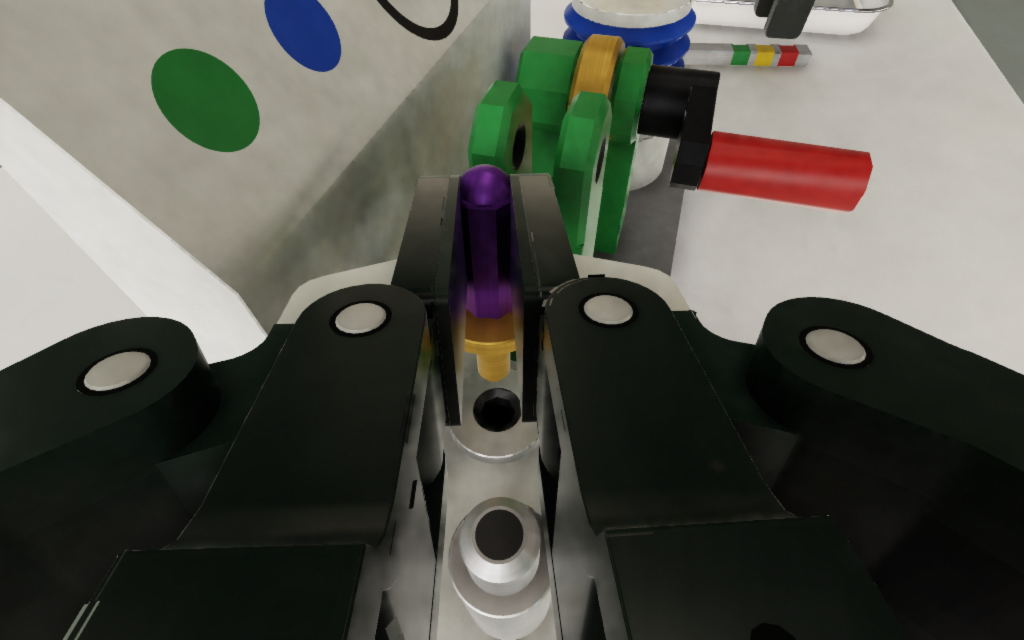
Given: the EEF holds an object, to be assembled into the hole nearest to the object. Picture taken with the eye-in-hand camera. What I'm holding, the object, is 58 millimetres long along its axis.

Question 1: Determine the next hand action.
Tilt the object's top 2.1° toward the viewer, pivoting on its lower end. Move the object 5.4 mm toward the viewer. Then guide it straight in.
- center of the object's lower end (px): (494, 374)
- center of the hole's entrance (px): (497, 409)
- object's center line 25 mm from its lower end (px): (491, 307)
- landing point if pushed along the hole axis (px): (496, 390)
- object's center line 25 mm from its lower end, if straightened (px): (487, 311)
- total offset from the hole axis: 5.4 mm
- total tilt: 2.7°
